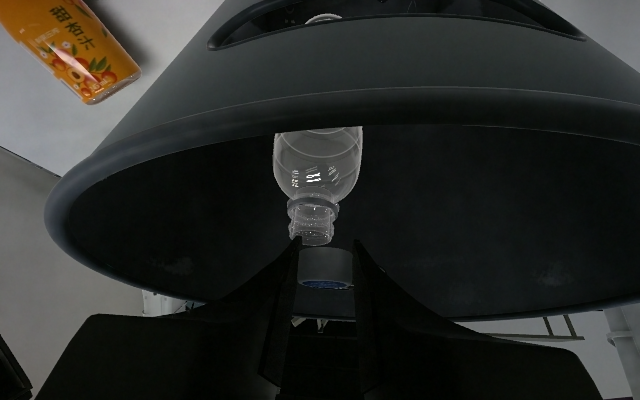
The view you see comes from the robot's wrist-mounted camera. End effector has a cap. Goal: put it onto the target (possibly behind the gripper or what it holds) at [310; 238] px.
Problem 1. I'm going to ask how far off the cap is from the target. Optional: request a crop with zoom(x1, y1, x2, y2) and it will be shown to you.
zoom(280, 190, 410, 320)
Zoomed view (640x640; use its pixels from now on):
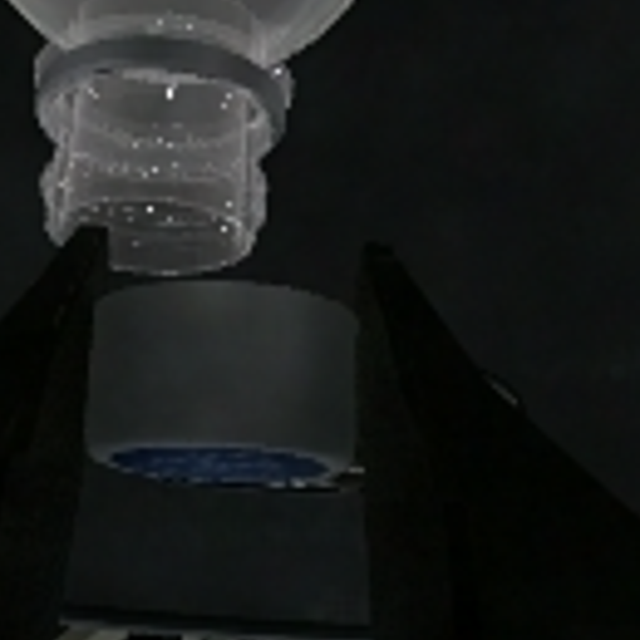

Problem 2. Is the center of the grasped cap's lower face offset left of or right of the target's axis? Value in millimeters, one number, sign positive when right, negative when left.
9

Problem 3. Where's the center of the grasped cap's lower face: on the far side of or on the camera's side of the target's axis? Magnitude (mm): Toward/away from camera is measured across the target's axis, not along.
Far side, 3 mm

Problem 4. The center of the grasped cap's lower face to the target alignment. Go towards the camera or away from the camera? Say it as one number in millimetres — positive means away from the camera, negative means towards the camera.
-3

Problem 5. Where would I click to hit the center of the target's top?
(150, 239)

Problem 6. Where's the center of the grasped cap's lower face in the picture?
(224, 318)

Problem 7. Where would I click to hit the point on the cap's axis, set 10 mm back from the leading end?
(220, 405)

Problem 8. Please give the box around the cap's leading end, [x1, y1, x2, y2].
[91, 279, 357, 350]

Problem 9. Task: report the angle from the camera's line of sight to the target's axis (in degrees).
68°

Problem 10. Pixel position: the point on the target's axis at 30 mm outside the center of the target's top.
(129, 503)

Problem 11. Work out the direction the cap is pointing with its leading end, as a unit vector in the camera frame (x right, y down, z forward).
[0.05, -0.89, 0.46]

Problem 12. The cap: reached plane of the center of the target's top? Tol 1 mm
No

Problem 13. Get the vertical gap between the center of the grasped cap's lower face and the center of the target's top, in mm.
8 mm

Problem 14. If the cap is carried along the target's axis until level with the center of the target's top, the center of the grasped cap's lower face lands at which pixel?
(227, 252)

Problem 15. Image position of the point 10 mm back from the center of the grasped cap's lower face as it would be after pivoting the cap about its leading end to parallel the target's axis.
(220, 404)
